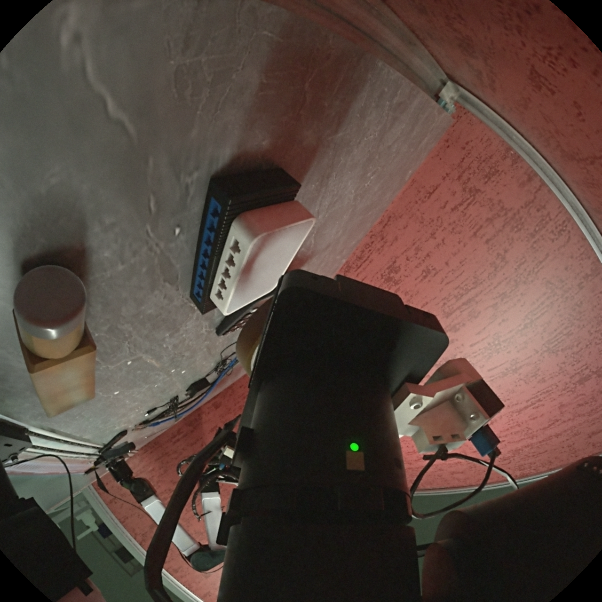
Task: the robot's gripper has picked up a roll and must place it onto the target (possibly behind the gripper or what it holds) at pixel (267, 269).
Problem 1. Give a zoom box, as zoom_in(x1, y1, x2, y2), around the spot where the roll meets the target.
zoom_in(130, 170, 370, 410)
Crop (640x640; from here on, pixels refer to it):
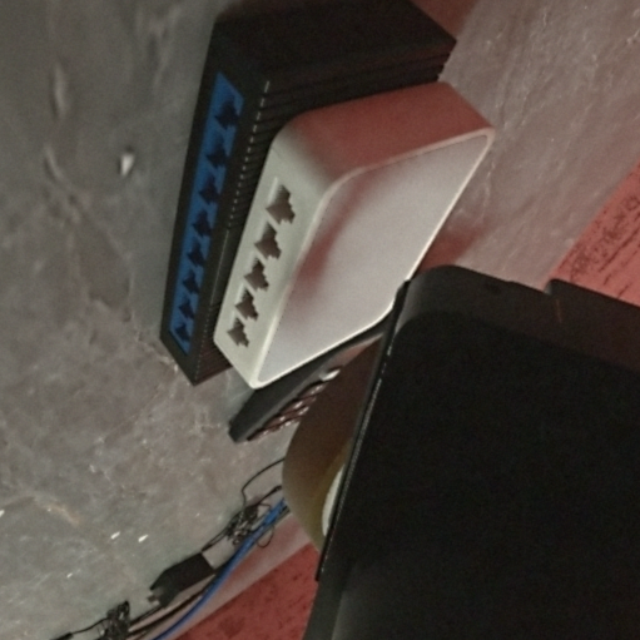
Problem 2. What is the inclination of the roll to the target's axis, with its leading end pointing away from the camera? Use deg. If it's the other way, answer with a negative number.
+22
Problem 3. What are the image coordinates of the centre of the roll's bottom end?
(418, 423)
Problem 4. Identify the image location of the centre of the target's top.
(366, 266)
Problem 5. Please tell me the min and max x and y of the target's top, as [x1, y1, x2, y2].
[244, 122, 508, 397]
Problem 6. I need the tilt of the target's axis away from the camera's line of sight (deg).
70°
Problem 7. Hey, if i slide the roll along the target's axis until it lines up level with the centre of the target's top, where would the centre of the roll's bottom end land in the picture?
(319, 306)
